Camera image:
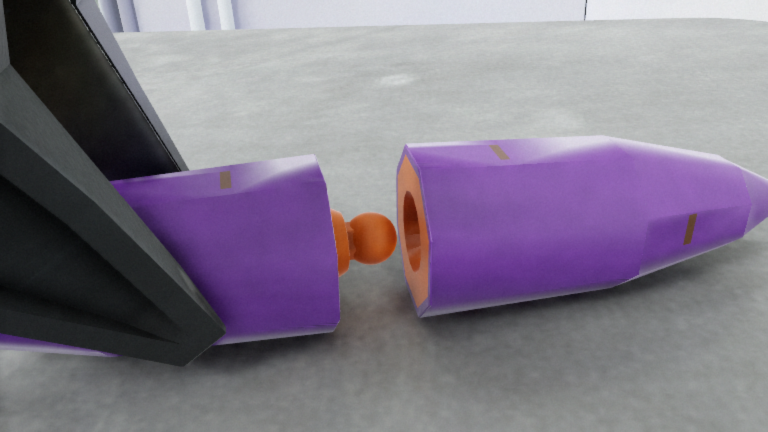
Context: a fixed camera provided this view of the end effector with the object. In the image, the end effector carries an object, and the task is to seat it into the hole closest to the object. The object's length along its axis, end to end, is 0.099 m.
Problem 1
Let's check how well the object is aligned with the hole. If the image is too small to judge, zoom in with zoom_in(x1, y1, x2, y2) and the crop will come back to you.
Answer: zoom_in(210, 80, 490, 360)
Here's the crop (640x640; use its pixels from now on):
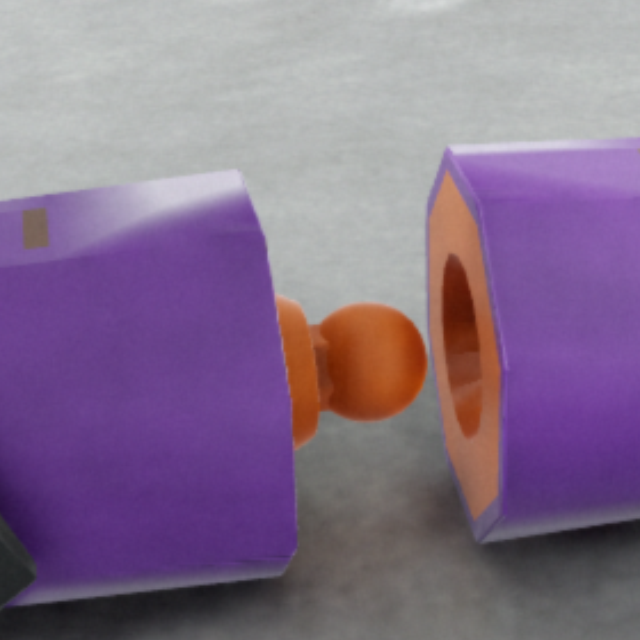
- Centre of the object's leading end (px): (425, 354)
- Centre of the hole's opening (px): (461, 346)
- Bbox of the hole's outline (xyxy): [443, 257, 481, 437]
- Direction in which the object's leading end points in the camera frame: [0.97, -0.11, 0.20]
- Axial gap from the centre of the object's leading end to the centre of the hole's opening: 3 mm
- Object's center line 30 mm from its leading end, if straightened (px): (92, 391)
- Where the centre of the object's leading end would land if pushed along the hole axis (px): (462, 350)
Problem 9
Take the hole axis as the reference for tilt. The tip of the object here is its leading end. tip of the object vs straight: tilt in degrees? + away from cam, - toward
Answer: +3°
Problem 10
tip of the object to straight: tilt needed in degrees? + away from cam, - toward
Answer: -3°
